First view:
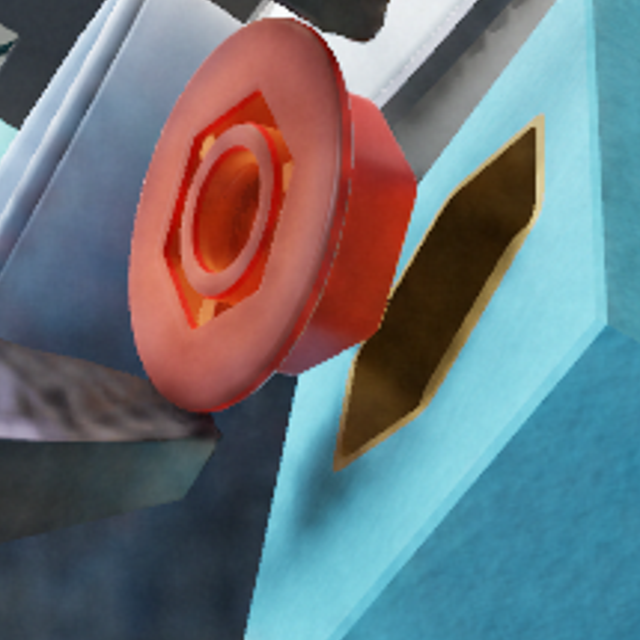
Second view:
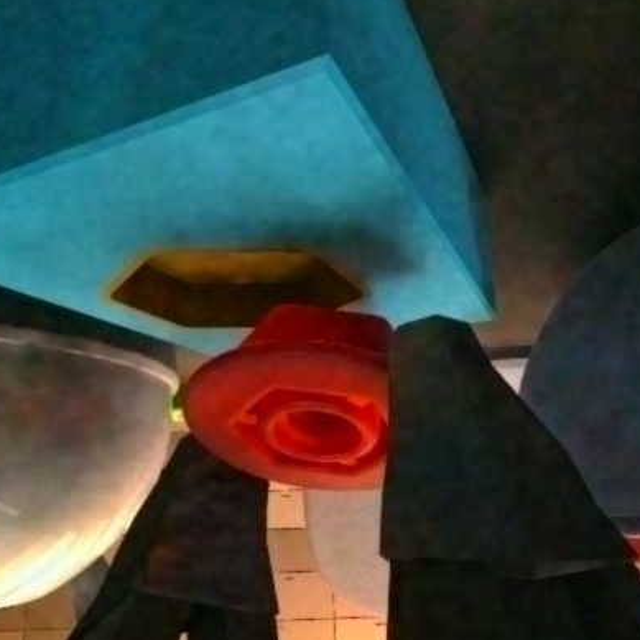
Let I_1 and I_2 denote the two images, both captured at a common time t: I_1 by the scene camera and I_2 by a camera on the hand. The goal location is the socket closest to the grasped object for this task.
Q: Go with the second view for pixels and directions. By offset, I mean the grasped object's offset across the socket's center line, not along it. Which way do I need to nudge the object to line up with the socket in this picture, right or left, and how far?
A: Left, 12.0 mm
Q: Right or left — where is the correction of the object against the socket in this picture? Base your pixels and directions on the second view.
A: Left
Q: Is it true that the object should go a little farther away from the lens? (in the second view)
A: No
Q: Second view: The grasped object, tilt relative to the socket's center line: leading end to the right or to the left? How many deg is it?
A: Right, 10 degrees
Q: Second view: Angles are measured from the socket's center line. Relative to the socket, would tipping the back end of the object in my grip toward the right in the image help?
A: Yes
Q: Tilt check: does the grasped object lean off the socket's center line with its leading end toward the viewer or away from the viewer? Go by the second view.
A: Away
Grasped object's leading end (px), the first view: (335, 238)
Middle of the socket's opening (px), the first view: (438, 291)
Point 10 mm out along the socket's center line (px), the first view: (341, 234)
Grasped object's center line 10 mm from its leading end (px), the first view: (244, 214)
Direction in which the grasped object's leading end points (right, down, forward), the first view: [0.82, 0.23, 0.53]
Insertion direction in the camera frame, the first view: [0.84, 0.50, 0.19]
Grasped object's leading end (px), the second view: (326, 362)
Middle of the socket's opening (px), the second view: (239, 296)
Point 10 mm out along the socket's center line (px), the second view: (239, 369)
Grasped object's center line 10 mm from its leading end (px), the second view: (318, 421)
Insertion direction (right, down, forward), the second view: [-0.04, -0.98, 0.18]
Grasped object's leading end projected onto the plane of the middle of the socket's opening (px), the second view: (324, 311)
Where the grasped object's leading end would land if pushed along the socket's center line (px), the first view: (403, 278)
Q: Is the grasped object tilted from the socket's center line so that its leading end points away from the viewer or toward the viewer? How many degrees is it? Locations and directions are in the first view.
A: Away, 21 degrees
